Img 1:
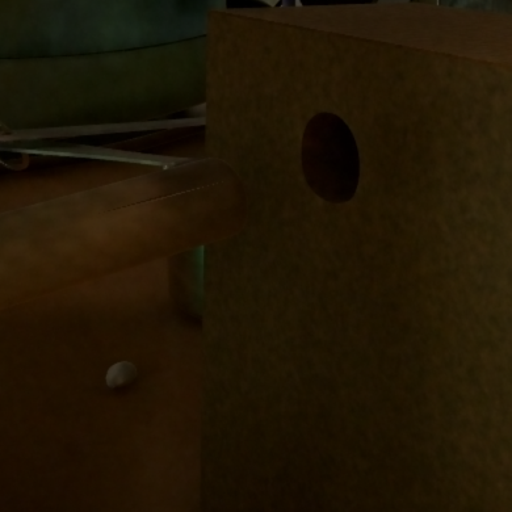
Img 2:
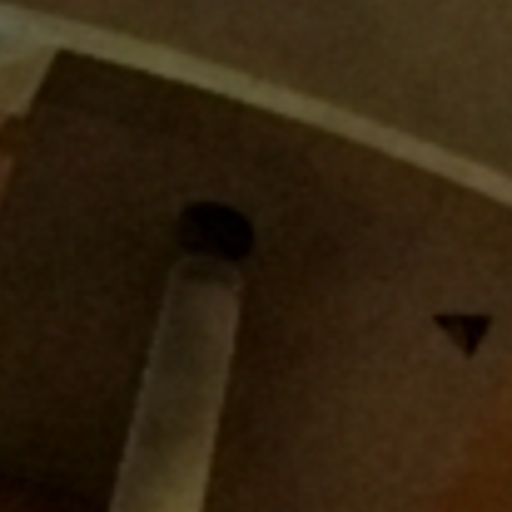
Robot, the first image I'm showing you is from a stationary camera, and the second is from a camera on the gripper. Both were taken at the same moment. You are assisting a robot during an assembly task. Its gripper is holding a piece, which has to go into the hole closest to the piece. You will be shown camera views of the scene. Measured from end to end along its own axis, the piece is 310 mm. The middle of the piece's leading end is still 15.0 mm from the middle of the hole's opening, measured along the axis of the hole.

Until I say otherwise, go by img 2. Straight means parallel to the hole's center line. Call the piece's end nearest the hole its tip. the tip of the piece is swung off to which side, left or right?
right
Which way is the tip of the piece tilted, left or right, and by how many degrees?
Right, 2 degrees
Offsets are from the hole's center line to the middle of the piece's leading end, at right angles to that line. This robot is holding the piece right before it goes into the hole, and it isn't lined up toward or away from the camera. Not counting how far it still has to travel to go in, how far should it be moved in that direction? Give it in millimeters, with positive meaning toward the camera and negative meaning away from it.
+3 mm
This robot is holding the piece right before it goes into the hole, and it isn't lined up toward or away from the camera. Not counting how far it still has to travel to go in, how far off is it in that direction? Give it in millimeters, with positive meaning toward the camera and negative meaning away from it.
-3 mm
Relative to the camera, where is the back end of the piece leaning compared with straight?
Away from the camera
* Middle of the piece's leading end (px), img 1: (235, 194)
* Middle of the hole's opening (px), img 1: (329, 159)
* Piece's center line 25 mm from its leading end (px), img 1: (55, 245)
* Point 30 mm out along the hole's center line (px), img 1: (128, 184)
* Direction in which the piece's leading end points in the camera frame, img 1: [0.84, -0.20, 0.50]
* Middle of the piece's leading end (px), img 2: (207, 273)
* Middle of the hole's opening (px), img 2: (214, 233)
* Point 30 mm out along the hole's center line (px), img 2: (206, 288)
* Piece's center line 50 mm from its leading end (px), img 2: (177, 416)
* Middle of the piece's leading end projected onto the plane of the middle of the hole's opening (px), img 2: (211, 246)
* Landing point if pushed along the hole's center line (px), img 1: (330, 181)
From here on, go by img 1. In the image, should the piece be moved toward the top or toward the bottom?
Top
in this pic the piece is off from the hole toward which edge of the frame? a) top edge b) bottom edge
b
